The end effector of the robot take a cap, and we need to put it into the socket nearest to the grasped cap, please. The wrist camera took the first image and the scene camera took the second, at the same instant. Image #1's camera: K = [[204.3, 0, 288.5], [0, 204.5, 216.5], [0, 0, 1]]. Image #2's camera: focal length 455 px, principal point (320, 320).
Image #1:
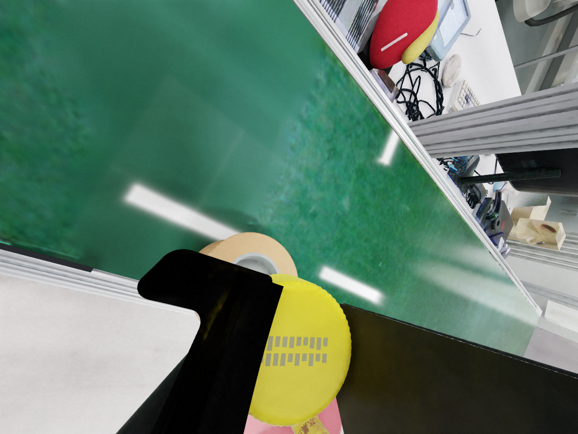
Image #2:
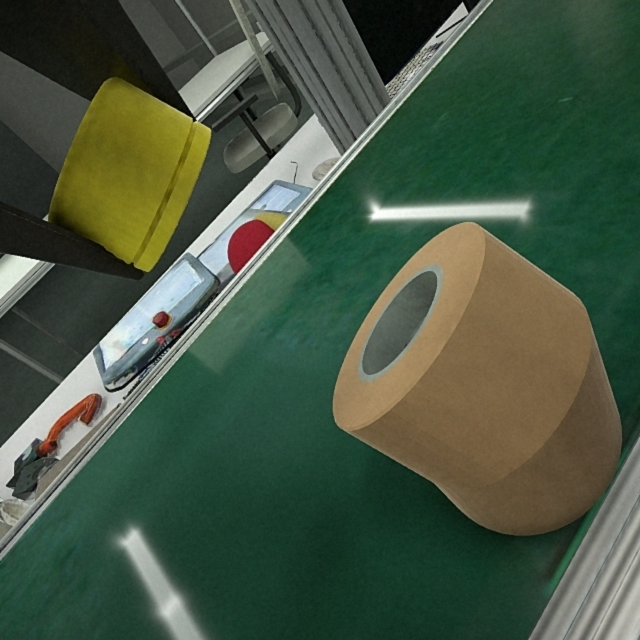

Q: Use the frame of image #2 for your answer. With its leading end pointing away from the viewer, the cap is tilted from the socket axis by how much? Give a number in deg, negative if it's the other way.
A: 18

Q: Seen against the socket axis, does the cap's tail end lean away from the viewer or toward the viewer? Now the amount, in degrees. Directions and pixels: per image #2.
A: 18 degrees toward

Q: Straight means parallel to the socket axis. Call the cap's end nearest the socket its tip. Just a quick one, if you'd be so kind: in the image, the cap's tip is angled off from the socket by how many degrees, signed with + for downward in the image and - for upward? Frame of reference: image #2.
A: -7°

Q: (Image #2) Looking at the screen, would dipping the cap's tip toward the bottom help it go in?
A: Yes

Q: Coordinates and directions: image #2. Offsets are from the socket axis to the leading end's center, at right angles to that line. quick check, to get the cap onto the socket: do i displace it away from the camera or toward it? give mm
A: away from the camera, 23.9 mm

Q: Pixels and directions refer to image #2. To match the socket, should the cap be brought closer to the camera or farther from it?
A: Farther
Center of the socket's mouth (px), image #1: (254, 282)
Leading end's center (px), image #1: (277, 324)
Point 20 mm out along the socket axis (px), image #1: (268, 279)
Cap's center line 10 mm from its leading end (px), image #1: (285, 335)
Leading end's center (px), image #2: (177, 201)
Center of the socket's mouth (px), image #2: (397, 322)
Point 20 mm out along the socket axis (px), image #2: (338, 283)
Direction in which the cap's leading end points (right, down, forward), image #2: [0.82, 0.35, 0.45]
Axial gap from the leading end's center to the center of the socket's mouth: 61.4 mm
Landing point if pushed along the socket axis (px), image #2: (415, 353)
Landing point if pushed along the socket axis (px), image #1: (227, 316)

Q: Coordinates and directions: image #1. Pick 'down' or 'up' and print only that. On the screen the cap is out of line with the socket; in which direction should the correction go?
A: up
